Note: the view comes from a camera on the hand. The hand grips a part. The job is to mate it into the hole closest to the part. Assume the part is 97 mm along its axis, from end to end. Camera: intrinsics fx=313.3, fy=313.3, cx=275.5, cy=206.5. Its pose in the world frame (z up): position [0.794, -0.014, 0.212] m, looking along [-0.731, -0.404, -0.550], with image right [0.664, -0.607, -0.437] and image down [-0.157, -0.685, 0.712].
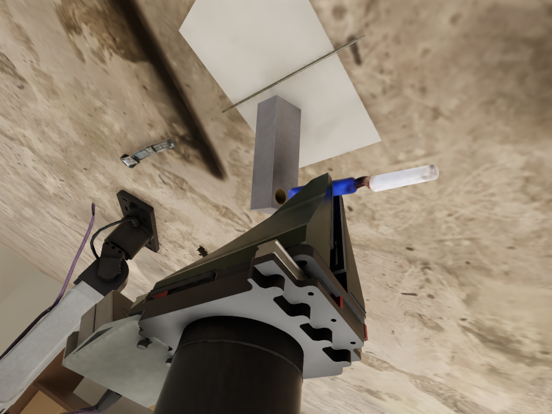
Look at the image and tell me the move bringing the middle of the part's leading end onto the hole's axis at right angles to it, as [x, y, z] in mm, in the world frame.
[-0.2, -1.8, -2.1]
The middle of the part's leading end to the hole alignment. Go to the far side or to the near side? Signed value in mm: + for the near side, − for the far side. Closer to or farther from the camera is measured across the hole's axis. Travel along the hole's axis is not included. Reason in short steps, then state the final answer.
Leading end at (290, 195), hole at (280, 196)
Gap along the axis ≈ 12.0 mm
Pushed straight in, it lands at (278, 197)
Its miss has a component of 2.5 px to the near side
Scale that way ≈ 0.92 px/mm
Offset = 2.5 / 0.92 = 2.7 mm
Answer: -2.7
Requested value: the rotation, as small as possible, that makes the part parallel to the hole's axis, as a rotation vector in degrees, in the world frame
[0, -1, -1]
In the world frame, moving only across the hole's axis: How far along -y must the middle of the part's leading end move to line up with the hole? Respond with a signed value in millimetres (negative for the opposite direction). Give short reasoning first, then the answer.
Move toward the bottom of the picture ≈ 0.1 mm, along [-0.08, -0.78, 0.62]
Move to the far side ≈ 2.8 mm, along [-0.06, -0.62, -0.78]
y: 0.1 × -0.78 + 2.8 × -0.62 = -1.8 mm
Answer: 1.8
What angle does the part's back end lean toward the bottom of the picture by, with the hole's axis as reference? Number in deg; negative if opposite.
-1
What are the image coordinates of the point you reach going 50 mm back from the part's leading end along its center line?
(353, 183)
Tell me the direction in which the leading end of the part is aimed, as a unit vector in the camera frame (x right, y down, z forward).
[-0.72, 0.11, 0.69]
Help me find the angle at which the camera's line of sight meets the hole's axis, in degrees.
48 degrees
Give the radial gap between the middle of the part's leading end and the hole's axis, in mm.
2.8 mm
